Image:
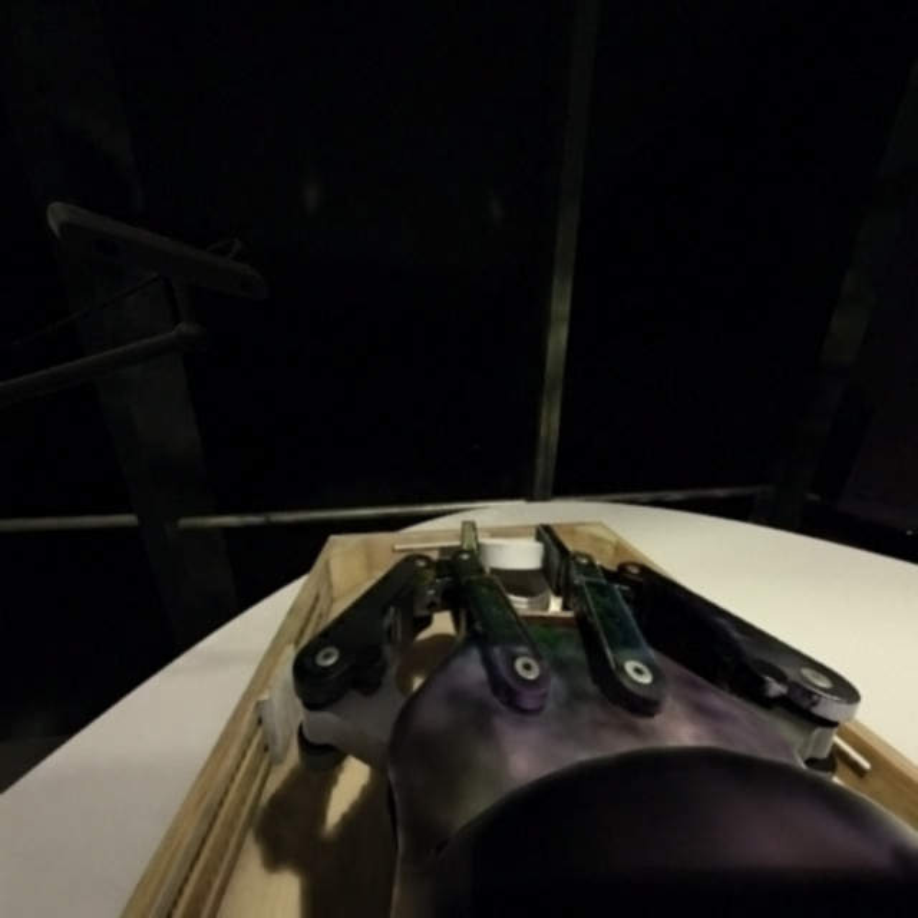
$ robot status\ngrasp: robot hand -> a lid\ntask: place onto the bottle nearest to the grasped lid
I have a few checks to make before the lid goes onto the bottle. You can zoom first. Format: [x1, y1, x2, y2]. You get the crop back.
[430, 480, 600, 650]
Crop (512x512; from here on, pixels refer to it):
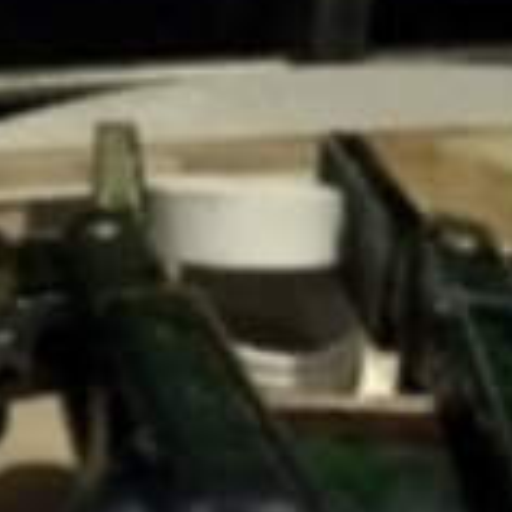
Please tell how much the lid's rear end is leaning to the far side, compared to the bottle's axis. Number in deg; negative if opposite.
27
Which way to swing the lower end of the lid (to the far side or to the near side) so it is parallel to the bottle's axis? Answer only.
Far side
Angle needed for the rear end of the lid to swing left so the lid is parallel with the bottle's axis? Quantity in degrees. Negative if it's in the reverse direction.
-6
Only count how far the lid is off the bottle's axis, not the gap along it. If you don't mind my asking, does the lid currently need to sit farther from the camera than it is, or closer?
farther
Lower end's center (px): (232, 250)
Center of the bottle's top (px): (268, 291)
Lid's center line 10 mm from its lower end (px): (231, 192)
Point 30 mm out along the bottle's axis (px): (282, 149)
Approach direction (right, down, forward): [-0.02, 0.96, 0.27]
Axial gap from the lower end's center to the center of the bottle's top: 11 mm
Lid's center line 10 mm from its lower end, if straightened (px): (236, 201)
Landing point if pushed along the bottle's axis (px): (227, 301)
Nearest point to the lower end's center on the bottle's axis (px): (273, 240)
